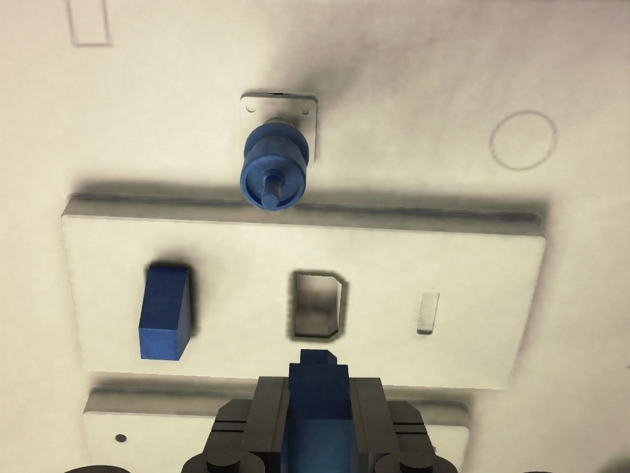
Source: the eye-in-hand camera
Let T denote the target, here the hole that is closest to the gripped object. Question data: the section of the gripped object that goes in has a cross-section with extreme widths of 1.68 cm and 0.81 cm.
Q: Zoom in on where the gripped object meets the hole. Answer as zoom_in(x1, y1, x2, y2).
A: zoom_in(120, 133, 460, 473)
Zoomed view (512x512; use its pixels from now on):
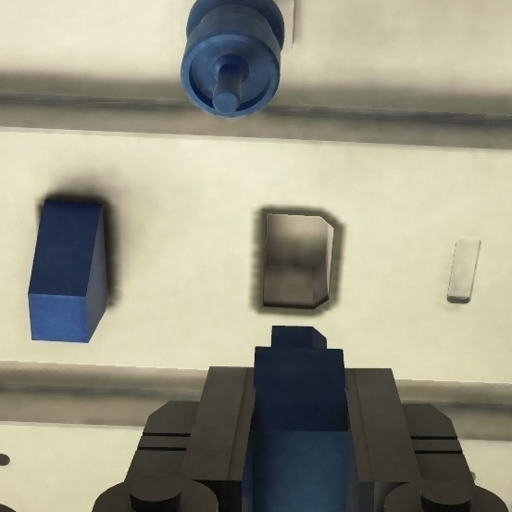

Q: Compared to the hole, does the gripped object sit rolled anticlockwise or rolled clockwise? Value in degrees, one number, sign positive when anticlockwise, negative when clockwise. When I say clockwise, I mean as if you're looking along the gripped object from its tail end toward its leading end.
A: 3

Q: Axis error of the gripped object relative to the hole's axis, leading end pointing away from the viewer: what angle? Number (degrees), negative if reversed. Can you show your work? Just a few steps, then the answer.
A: If it were straight, the gripped object would be seen about 44° from end-on
It's seen about 36° from end-on
Its tail end leans 44 - 36 = 8° toward the viewer, so its leading end points away from the viewer
Answer: 8

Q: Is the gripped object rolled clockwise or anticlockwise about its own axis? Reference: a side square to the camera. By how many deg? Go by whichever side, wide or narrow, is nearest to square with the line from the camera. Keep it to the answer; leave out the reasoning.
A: Clockwise, 1°

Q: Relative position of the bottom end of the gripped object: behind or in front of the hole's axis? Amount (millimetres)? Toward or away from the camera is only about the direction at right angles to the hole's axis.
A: In front, 3.5 mm
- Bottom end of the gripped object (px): (298, 373)
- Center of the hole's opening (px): (297, 263)
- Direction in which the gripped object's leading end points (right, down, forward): [0.00, -0.43, 0.90]

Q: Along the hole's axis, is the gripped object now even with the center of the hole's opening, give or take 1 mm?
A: No
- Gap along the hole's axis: 30.3 mm
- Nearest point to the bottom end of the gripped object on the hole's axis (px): (298, 391)
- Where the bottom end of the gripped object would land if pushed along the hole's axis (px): (297, 246)
